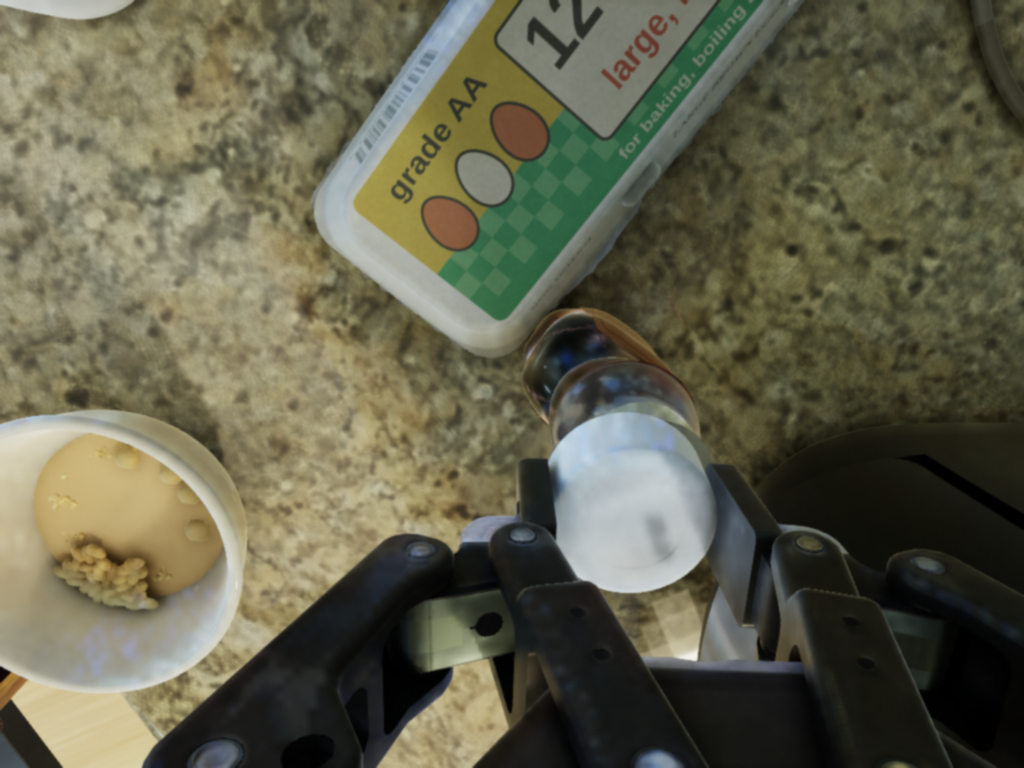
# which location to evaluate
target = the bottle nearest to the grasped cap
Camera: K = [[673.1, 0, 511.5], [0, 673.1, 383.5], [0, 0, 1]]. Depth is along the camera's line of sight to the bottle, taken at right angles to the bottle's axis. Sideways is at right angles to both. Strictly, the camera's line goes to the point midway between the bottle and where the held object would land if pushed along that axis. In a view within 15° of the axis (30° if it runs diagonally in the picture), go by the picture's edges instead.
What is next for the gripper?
Tilt the grasped cap's tail end 4 deg right, pivoting on its leading end. Move the grasped cap 8 mm right and 10 mm away from the camera. Then guide it straight on.

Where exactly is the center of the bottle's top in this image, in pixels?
[651, 479]

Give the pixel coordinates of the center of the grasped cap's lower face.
[622, 486]

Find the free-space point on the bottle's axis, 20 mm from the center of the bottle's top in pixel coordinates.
[670, 511]

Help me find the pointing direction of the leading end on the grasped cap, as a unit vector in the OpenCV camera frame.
[0.03, -0.31, 0.95]

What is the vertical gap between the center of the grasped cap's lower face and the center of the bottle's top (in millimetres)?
16

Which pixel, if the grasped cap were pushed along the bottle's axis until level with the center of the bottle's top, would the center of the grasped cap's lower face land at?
[611, 461]

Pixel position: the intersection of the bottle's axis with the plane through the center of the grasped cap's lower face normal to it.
[666, 504]
